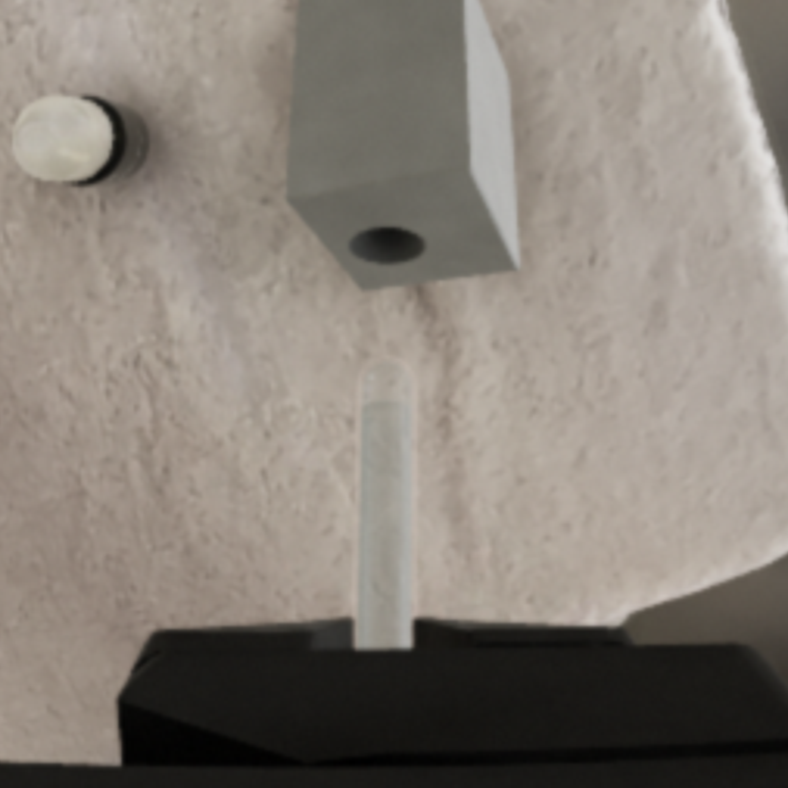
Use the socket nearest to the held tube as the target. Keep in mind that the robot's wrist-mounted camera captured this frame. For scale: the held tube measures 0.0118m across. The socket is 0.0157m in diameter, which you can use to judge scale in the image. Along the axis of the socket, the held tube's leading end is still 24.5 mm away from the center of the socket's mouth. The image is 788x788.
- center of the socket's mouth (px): (387, 246)
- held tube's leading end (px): (387, 359)
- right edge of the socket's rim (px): (425, 246)
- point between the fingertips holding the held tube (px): (383, 651)
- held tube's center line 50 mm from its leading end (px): (384, 607)
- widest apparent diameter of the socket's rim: 77 px
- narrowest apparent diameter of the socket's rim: 36 px
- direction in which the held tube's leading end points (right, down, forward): [0.01, -0.97, 0.24]
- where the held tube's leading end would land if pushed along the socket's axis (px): (388, 251)

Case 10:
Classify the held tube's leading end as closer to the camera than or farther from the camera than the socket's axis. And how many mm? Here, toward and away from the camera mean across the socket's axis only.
farther, 2.1 mm

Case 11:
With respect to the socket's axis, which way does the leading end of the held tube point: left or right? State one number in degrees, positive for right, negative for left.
0

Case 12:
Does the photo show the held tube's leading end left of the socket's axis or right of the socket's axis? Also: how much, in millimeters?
right, 0.2 mm

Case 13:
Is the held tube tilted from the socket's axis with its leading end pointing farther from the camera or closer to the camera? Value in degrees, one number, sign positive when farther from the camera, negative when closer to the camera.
3

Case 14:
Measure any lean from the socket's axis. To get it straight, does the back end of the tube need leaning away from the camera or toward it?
Away from the camera
